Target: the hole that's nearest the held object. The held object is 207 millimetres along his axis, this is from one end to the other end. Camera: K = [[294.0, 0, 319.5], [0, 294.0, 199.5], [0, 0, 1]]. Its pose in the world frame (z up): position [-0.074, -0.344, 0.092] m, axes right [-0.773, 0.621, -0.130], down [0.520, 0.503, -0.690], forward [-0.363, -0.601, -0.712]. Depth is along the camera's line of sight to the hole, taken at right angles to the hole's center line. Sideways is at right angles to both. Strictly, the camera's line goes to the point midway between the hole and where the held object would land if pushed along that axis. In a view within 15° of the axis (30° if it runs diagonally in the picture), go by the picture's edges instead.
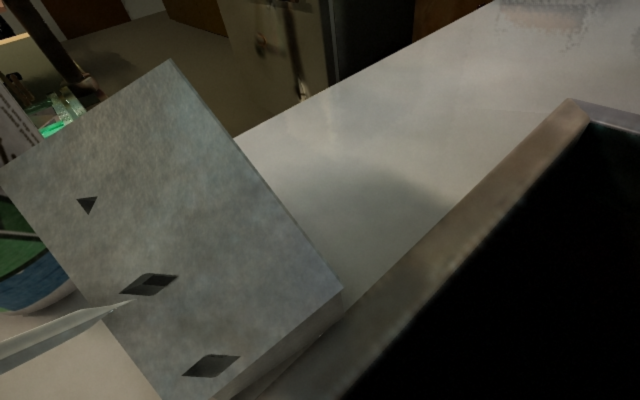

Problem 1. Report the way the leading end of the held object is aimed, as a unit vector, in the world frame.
[-0.26, -0.60, -0.75]

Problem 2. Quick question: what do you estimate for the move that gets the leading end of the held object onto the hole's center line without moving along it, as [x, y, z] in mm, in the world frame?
[-6.9, 1.2, 1.3]

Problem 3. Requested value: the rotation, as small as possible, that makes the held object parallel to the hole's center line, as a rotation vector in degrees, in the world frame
[0, 0, 0]

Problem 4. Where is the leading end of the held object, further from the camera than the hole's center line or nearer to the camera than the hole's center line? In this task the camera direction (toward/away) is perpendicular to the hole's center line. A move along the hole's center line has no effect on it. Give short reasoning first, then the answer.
Leading end at x=107, y=308, hole at x=149, y=284
Gap along the axis ≈ 5.8 mm
Pushed straight in, it lands at x=122, y=301
Its miss has a component of 30.6 px further from the camera
Scale that way ≈ 4.34 px/mm
Offset = 30.6 / 4.34 = 7.1 mm
So: further

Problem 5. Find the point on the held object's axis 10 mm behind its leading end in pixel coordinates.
x=74, y=322

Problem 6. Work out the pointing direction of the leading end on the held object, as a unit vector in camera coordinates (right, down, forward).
[-0.07, 0.08, 0.99]

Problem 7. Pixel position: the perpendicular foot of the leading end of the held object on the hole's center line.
x=136, y=289
